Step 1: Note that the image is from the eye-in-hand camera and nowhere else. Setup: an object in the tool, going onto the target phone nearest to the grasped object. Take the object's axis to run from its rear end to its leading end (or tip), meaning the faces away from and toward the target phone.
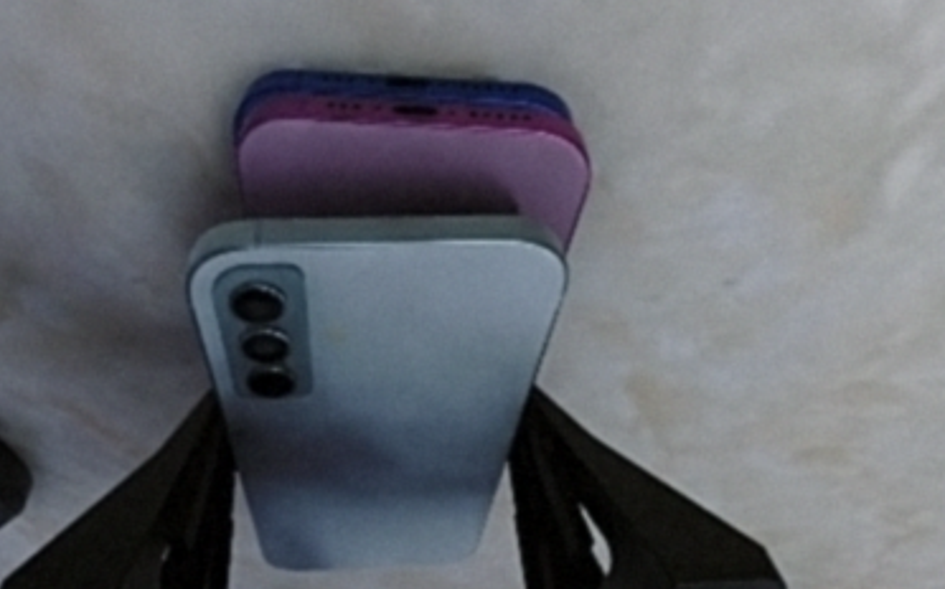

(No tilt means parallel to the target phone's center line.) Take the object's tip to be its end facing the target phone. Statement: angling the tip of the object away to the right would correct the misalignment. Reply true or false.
true
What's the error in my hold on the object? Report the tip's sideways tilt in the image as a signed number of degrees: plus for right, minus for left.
-8°
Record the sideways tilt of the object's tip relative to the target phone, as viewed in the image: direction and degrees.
Left, 8°
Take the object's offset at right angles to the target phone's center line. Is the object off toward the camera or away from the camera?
away from the camera
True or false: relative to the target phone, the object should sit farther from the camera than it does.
False
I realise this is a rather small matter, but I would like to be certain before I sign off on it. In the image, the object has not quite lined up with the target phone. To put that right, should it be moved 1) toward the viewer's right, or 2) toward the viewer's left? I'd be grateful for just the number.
1
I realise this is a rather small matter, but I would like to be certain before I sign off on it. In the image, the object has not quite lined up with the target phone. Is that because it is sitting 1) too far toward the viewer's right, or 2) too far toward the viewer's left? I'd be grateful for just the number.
2
